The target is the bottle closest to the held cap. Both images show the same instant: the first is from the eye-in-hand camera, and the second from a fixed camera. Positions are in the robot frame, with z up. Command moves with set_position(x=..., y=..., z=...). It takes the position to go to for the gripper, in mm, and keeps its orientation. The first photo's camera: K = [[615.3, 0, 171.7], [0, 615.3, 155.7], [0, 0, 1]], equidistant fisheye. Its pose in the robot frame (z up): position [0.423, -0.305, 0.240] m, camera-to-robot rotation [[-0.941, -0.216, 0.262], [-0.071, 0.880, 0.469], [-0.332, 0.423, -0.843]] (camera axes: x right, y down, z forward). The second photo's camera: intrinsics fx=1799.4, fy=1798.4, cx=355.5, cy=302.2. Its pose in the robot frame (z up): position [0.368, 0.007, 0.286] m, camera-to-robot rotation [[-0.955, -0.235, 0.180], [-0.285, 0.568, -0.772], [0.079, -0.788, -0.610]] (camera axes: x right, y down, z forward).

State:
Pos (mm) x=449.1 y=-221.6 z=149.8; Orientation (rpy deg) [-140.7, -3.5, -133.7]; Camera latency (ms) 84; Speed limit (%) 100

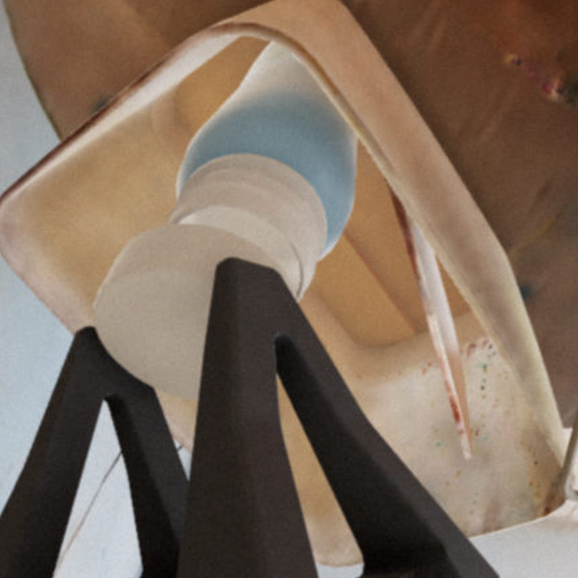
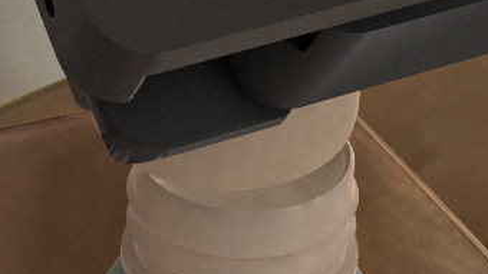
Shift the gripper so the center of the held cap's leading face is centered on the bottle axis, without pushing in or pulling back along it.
set_position(x=445.9, y=-223.5, z=149.8)
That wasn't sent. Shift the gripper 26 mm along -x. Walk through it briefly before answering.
Now at x=449.1 y=-221.6 z=149.8
Move by x=-26.0 y=0.0 z=0.0
x: 449.1 - 26.0 = 423.1
y: -221.6 + 0.0 = -221.6
z: 149.8 + 0.0 = 149.8
Answer: set_position(x=423.1, y=-221.6, z=149.8)
